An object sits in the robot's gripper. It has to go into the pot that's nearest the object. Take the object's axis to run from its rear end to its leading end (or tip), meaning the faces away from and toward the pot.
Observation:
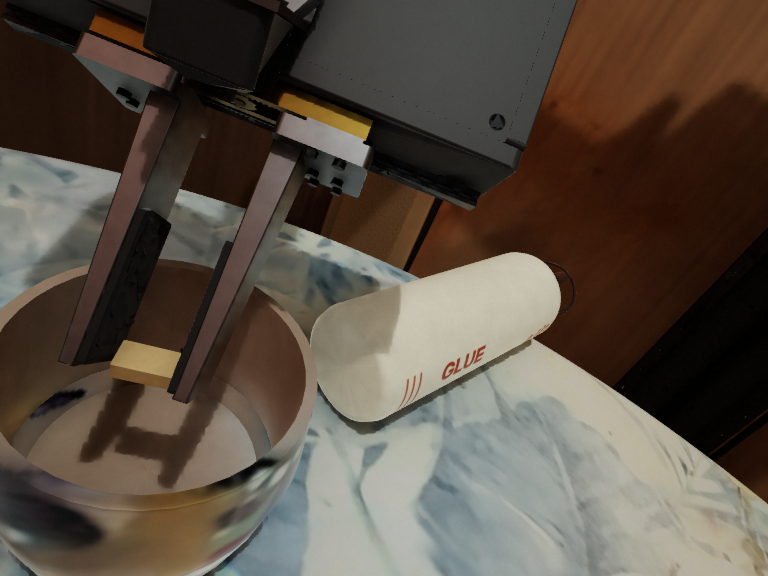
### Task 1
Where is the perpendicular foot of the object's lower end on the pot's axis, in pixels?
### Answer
(165, 356)
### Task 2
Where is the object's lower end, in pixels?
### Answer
(150, 371)
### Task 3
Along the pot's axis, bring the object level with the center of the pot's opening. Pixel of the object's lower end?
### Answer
(150, 373)
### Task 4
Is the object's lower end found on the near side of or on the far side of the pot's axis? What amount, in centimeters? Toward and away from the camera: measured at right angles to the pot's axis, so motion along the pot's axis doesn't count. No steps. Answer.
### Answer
0.65 cm to the near side
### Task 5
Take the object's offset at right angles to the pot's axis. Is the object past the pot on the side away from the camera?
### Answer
No
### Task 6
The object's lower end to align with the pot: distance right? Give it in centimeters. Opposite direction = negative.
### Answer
0.37
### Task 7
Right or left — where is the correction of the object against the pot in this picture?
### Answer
Right
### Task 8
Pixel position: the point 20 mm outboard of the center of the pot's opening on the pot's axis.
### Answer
(172, 313)
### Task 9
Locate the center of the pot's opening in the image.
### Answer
(165, 358)
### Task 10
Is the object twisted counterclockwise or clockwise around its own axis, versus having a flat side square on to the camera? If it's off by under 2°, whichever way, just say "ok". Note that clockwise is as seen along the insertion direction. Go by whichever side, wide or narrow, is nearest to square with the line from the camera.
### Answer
clockwise
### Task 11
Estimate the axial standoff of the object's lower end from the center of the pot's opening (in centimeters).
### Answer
0.07
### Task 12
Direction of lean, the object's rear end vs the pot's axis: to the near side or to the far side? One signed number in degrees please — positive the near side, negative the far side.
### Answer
0
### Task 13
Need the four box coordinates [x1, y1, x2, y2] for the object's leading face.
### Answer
[108, 351, 188, 392]
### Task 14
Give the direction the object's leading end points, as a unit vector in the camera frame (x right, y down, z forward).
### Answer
[-0.34, 0.74, 0.58]
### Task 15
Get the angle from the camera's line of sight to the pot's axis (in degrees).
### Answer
41
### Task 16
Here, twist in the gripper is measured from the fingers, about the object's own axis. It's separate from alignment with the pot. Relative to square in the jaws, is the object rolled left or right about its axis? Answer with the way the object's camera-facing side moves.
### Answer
right
